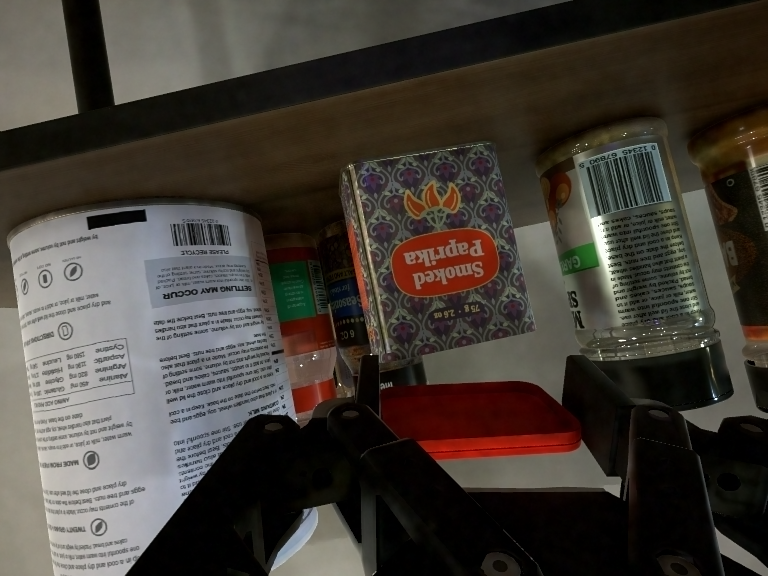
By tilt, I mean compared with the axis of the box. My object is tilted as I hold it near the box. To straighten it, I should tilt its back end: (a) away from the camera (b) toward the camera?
b
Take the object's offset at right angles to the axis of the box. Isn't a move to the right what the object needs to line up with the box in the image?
No
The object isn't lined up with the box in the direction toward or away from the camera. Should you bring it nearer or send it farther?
Farther
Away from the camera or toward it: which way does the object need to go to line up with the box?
away
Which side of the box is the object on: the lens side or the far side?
the lens side
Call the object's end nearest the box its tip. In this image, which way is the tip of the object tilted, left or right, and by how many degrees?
Right, 12 degrees
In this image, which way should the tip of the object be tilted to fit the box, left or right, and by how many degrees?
Left, 12 degrees
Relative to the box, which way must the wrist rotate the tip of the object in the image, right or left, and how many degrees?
Left, 12 degrees
